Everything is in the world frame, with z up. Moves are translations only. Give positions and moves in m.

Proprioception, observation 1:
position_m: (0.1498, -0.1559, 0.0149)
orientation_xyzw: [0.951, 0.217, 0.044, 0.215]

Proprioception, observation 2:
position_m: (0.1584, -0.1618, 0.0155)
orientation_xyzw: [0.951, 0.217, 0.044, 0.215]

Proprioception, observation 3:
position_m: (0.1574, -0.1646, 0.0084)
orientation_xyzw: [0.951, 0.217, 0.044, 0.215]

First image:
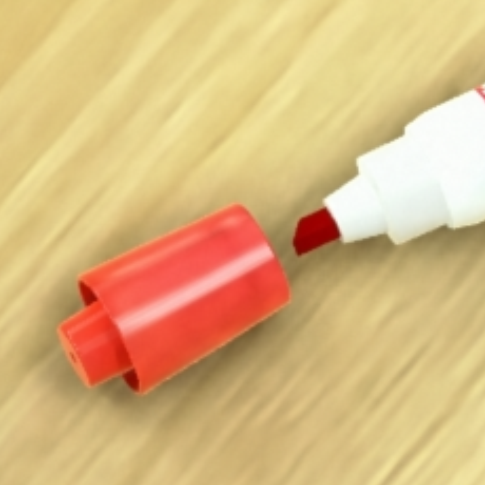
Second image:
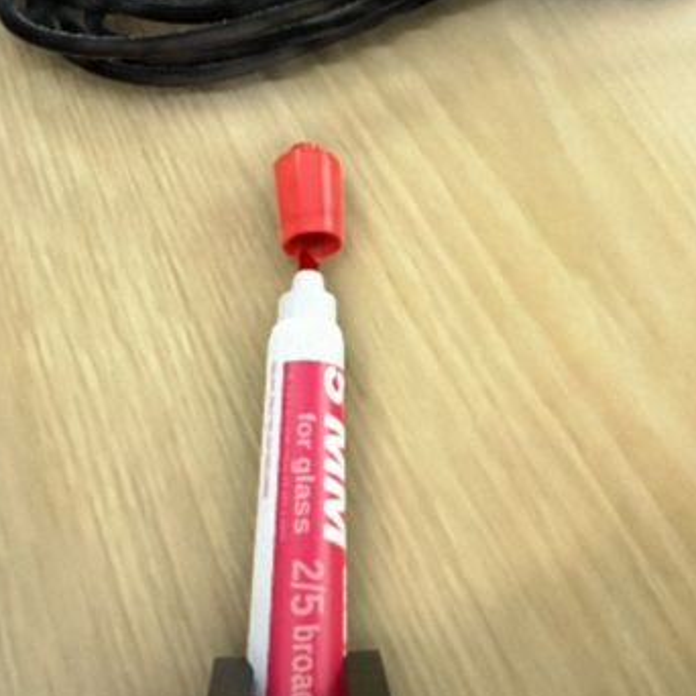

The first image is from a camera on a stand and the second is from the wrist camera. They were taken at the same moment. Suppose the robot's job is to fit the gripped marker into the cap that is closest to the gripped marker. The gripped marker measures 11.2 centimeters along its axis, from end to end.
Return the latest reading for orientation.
[0.951, 0.217, 0.044, 0.215]
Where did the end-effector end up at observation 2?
(0.1584, -0.1618, 0.0155)
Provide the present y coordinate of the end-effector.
-0.1646
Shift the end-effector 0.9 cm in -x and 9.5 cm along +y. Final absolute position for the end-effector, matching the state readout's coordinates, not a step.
(0.1484, -0.0696, 0.0084)
